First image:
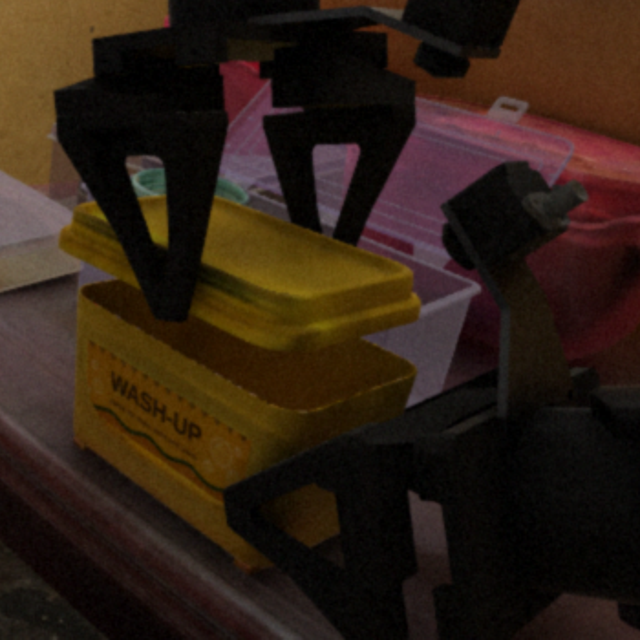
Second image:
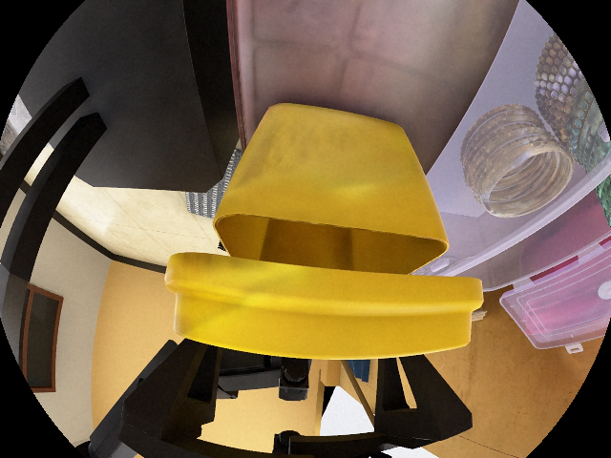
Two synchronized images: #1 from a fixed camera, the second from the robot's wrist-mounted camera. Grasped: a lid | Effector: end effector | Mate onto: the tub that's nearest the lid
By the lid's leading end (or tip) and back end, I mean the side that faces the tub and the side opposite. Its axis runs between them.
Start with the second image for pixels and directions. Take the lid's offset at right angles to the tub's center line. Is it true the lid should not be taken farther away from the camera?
No

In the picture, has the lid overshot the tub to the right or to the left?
It has overshot to the left.

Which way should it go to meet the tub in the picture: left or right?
Right

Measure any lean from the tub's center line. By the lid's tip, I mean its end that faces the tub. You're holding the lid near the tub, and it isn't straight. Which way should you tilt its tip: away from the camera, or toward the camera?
toward
